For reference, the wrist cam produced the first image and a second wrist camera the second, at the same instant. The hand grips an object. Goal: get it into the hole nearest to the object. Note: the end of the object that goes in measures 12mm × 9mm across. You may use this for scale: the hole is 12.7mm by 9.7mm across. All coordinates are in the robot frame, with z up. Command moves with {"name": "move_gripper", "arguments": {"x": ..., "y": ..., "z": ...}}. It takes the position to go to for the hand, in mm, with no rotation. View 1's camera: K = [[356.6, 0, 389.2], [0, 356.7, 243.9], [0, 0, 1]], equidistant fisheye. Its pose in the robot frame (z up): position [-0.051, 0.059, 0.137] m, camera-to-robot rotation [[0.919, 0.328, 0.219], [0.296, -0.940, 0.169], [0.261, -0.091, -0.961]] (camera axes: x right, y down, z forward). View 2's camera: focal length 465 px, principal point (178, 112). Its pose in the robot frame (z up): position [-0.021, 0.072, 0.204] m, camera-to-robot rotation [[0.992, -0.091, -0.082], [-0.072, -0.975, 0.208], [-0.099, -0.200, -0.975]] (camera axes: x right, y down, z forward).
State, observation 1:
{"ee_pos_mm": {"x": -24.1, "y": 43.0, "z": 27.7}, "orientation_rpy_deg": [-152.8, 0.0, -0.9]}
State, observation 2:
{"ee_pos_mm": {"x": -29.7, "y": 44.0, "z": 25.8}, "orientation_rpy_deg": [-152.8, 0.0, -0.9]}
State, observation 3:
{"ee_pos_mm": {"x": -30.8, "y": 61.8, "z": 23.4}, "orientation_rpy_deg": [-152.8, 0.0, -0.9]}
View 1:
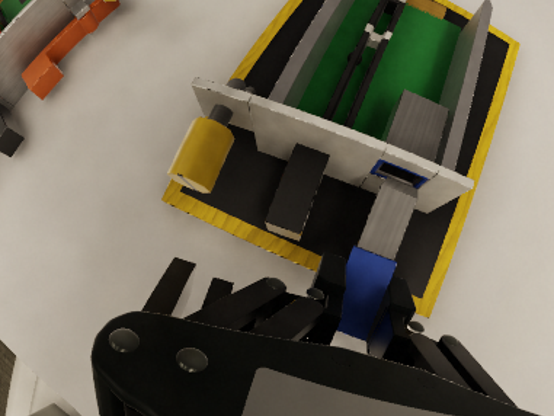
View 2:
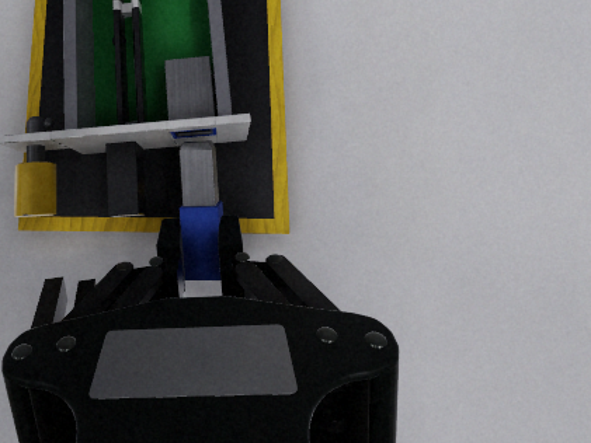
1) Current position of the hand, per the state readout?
{"x": -30.8, "y": 61.8, "z": 23.4}
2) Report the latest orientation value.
[-152.8, 0.0, -0.9]
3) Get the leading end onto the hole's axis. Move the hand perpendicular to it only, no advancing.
{"name": "move_gripper", "arguments": {"x": -32.0, "y": 61.7, "z": 20.3}}
